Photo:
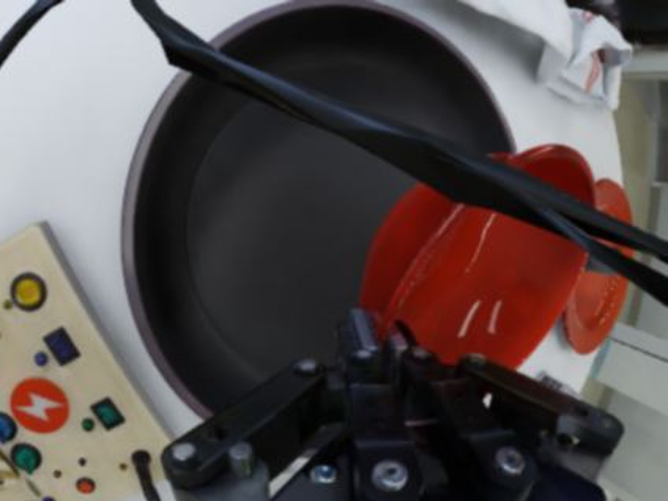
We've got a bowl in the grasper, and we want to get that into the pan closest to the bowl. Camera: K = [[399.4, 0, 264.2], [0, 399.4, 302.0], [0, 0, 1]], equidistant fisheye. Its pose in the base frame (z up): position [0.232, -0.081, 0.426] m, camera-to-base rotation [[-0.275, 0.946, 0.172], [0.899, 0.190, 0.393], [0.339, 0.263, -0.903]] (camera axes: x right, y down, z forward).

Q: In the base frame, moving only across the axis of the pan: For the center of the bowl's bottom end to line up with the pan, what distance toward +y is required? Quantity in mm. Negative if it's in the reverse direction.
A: -4.2

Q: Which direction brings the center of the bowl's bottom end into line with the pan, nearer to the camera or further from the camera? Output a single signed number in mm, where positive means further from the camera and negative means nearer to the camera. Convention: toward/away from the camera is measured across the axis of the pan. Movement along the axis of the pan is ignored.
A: -4.2

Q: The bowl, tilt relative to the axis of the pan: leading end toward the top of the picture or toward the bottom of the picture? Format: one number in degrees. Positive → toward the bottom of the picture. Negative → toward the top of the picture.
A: -19

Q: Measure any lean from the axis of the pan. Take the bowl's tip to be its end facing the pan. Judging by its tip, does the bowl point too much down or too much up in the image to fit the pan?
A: up

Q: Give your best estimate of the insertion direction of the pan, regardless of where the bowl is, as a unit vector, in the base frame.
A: [0.00, 0.00, -1.00]

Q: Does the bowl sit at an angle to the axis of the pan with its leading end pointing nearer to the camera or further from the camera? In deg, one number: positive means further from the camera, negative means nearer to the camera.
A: -7

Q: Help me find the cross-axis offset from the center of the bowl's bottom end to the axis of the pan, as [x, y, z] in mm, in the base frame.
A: [0.4, -4.2, 0.0]
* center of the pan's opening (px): [387, 241]
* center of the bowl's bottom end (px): [433, 252]
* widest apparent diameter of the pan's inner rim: 447 px
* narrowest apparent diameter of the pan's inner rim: 385 px
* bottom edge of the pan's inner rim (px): [333, 450]
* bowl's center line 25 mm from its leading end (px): [464, 276]
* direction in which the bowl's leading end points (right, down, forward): [-0.37, -0.56, 0.74]
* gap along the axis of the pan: 38.2 mm
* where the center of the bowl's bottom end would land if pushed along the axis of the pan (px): [392, 242]
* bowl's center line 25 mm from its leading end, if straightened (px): [466, 260]
